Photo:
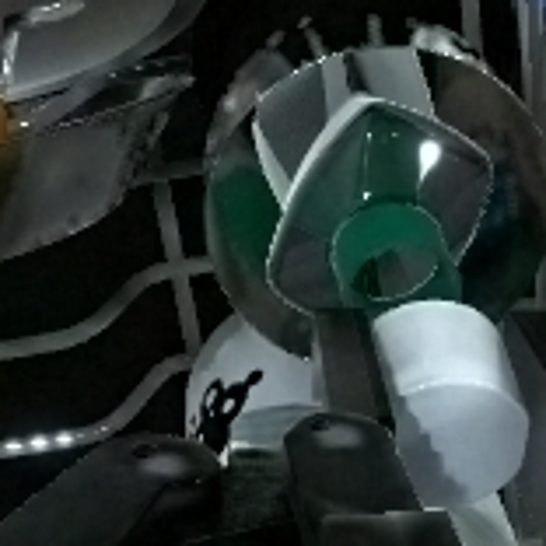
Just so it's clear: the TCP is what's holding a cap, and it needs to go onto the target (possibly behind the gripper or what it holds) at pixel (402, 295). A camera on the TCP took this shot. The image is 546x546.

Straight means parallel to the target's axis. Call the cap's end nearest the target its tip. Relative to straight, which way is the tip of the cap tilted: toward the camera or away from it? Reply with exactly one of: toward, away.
toward
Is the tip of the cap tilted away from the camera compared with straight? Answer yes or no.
no
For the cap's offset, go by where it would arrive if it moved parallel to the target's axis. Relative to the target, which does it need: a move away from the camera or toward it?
away
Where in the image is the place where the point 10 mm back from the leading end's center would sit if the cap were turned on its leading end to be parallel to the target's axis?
(438, 402)
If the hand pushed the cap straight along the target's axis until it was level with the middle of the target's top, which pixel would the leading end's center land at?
(397, 279)
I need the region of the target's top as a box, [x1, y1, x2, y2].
[343, 241, 461, 346]
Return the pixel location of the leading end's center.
(425, 364)
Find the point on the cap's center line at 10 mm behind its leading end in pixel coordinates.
(437, 409)
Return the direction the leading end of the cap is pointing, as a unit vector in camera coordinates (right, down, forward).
[-0.05, -0.54, 0.84]
